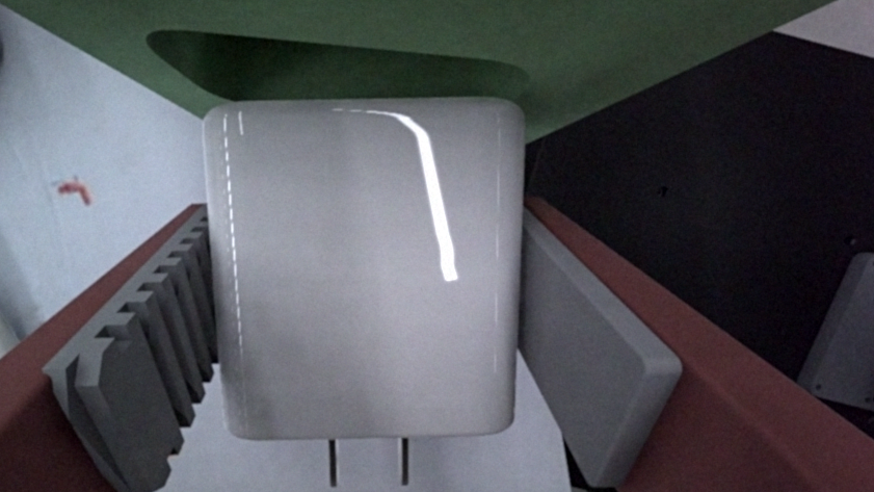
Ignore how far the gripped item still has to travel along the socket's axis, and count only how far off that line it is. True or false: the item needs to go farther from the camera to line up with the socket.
False

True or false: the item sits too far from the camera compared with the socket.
True

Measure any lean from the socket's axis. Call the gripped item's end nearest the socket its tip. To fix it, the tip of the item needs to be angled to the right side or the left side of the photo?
It needs to be angled to the right side.

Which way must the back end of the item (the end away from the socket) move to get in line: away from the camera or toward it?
Away from the camera

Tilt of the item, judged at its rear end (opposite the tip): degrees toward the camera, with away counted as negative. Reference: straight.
2°

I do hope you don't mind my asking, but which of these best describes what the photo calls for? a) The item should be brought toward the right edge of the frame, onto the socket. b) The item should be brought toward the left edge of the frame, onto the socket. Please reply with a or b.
b

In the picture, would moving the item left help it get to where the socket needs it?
Yes
